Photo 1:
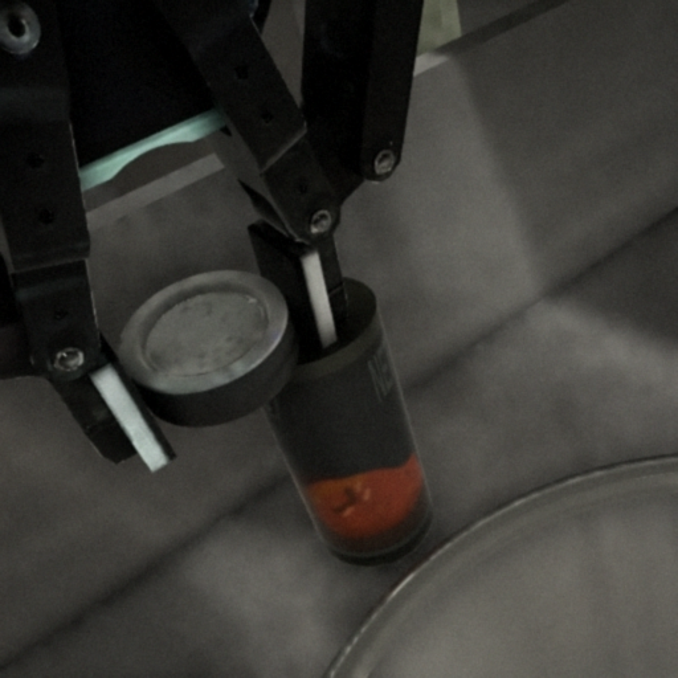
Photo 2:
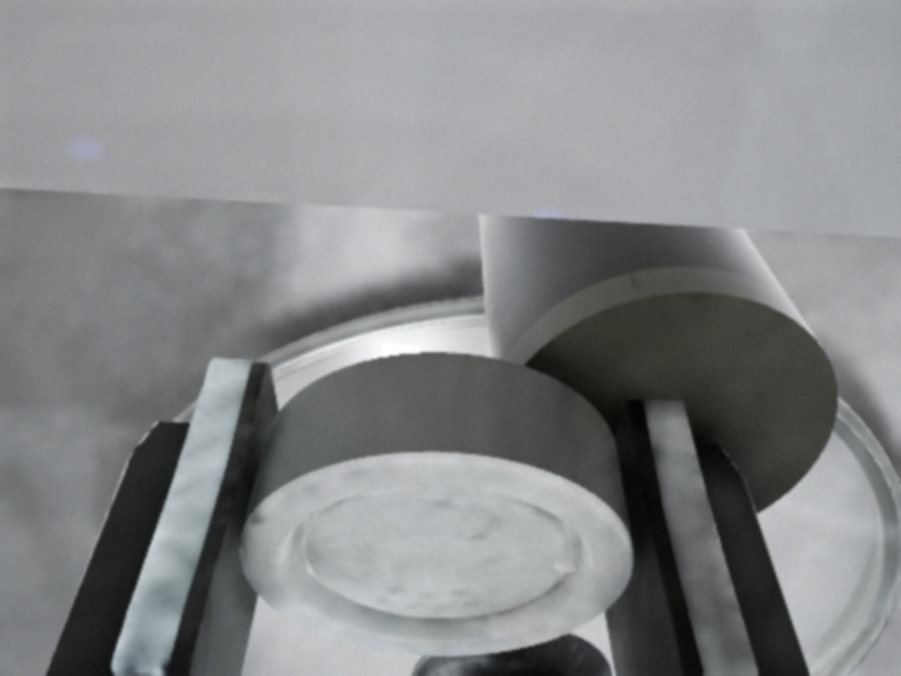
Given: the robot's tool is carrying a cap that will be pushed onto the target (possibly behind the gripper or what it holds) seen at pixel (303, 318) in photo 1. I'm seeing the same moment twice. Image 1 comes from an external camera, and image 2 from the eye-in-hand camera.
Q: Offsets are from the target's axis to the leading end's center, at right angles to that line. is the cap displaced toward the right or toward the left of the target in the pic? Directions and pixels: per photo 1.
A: toward the left

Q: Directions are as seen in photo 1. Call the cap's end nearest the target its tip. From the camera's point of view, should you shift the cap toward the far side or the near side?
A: The far side

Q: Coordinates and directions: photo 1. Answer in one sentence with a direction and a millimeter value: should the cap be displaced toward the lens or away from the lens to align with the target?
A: It should be displaced 10.8 mm away from the lens.

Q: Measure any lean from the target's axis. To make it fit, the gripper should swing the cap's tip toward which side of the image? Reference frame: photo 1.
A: Right

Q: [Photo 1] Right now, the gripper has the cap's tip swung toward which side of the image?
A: Left

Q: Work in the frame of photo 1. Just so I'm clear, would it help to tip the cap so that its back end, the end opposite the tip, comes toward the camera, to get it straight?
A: No
